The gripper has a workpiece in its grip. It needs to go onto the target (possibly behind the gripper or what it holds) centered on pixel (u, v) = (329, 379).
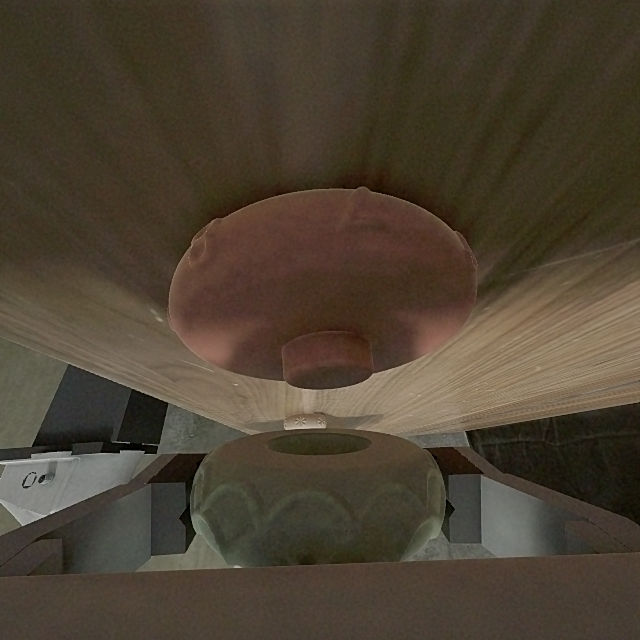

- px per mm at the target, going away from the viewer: 1.0
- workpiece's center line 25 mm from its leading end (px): (318, 540)
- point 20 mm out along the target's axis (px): (336, 460)
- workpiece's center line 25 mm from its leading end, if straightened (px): (324, 550)
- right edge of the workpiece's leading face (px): (420, 440)

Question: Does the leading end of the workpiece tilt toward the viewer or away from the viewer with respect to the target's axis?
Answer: toward

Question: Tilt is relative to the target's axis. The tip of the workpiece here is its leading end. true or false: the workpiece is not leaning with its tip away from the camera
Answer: true
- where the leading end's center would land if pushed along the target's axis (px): (315, 392)
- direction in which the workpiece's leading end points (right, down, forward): [-0.01, -0.96, 0.27]
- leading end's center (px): (318, 441)

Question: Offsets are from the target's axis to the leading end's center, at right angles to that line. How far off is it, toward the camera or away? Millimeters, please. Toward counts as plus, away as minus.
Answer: -14.2 mm

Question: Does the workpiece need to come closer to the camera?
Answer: Yes.
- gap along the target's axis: 14.8 mm

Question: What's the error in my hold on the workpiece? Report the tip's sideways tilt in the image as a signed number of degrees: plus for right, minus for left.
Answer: 4°

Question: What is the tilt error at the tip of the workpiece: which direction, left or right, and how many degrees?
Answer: Right, 4°
